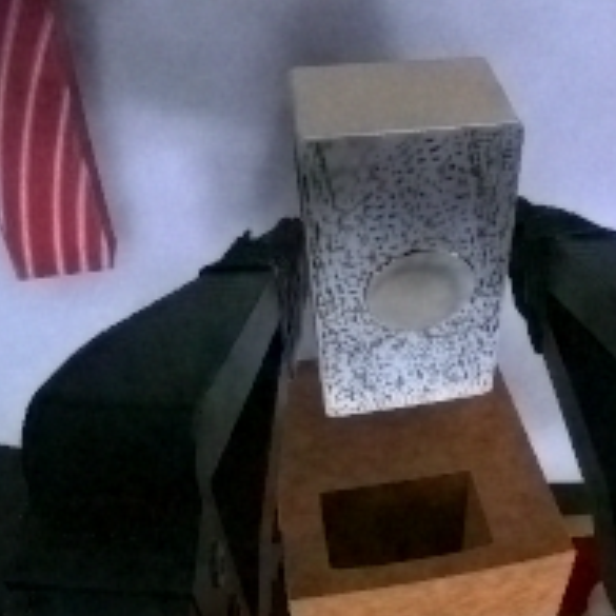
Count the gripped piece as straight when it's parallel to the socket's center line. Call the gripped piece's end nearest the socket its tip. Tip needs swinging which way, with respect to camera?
Toward the camera.
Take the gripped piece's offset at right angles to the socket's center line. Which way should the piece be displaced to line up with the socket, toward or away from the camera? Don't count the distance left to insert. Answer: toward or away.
toward
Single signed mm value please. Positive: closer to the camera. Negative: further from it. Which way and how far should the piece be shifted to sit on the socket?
19.9
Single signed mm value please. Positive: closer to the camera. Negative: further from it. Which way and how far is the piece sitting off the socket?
-19.9
